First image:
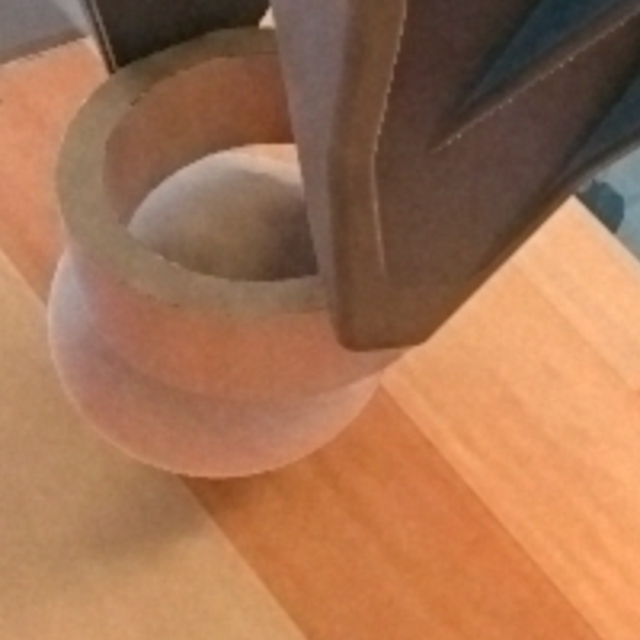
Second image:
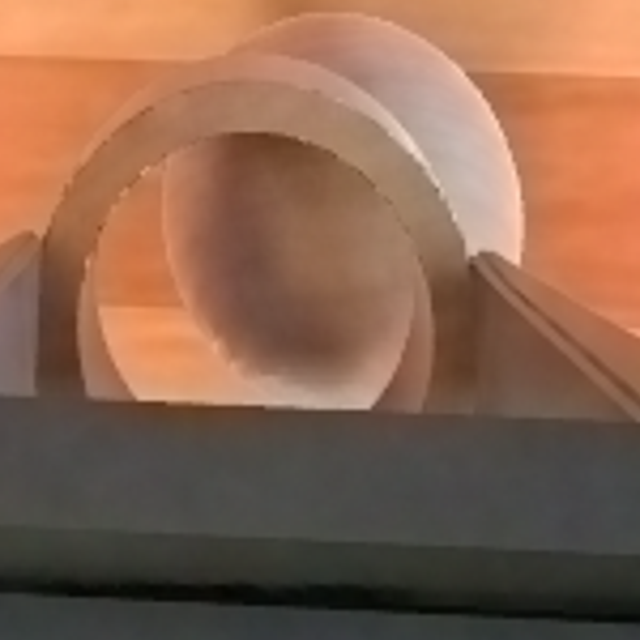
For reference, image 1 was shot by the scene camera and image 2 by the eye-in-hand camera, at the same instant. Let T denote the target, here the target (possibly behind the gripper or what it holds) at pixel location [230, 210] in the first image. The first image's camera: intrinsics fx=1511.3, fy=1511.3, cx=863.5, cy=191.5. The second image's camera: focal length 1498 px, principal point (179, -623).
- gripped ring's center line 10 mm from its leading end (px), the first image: (272, 192)
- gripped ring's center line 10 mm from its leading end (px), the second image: (254, 307)
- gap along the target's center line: 3.1 mm
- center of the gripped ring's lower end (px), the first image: (276, 248)
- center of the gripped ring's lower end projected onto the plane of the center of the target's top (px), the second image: (254, 263)
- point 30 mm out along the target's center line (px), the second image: (369, 407)
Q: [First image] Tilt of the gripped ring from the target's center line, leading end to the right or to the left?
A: right
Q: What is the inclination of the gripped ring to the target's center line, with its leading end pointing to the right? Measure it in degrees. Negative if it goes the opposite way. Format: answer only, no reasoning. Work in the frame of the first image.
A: 4
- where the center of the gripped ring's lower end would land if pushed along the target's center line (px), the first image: (275, 265)
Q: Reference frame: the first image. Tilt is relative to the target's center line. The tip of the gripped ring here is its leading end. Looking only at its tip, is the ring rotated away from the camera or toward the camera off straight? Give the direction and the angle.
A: Away from the camera, 2°
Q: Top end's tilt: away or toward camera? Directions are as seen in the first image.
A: toward
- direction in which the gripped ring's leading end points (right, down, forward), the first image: [-0.24, 0.64, 0.73]
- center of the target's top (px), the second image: (349, 269)
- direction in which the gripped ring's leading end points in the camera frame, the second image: [0.04, 0.27, 0.96]
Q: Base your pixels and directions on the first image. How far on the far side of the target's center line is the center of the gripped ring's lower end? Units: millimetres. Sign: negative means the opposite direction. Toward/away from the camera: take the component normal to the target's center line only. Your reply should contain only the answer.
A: -8.3
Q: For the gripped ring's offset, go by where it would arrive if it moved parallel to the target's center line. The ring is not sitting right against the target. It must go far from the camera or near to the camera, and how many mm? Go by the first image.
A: Far from the camera, by 8.3 mm.
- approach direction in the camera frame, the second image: [0.06, 0.21, 0.98]
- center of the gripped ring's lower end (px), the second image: (253, 274)
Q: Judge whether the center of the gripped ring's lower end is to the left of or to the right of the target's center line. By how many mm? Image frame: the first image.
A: 5.0 mm right
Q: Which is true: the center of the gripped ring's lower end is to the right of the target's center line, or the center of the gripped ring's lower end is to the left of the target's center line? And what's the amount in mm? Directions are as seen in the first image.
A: 5.0 mm right
